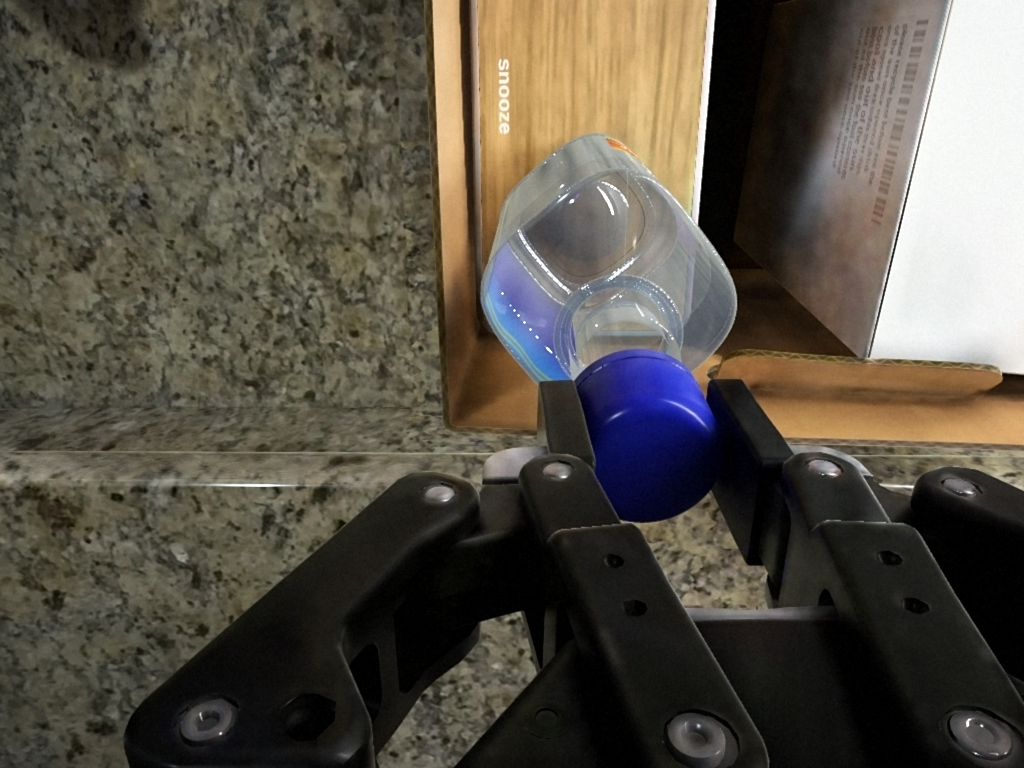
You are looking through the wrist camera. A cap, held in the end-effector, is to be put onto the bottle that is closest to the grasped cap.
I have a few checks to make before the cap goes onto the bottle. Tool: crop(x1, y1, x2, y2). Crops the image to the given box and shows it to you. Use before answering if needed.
crop(520, 230, 760, 470)
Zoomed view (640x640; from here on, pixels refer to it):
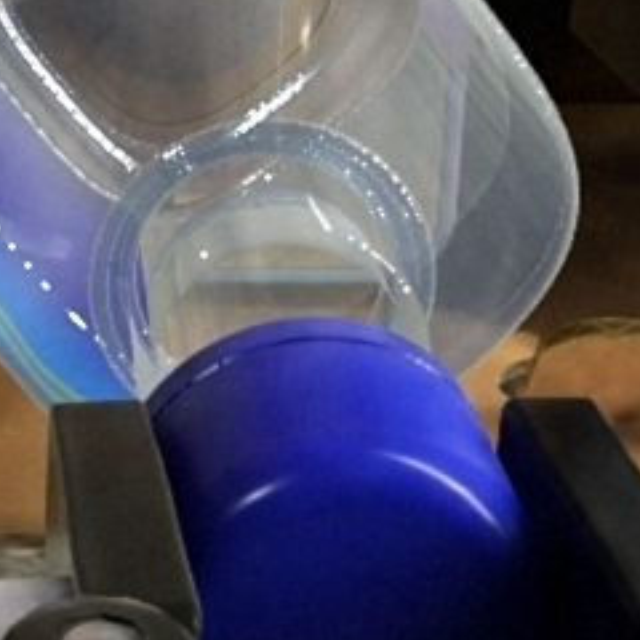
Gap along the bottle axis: 11 mm
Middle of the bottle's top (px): (282, 366)
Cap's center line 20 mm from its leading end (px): (343, 618)
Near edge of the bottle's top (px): (247, 228)
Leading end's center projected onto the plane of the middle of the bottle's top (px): (285, 431)
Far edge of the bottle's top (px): (316, 496)
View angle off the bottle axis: 21.9 degrees
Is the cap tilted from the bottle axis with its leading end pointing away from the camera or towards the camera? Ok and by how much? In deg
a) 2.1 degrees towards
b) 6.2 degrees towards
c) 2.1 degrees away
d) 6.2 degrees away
b
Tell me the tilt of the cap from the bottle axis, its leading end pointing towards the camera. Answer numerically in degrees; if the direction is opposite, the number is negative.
6.2
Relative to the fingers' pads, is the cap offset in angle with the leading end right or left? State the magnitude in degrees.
Left, 0.1 degrees
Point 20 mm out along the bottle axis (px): (308, 459)
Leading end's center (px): (298, 484)
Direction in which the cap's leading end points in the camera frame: [-0.03, -0.46, 0.89]
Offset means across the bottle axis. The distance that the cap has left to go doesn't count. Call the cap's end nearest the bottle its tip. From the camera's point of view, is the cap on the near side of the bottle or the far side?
The far side.
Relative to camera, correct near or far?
Near
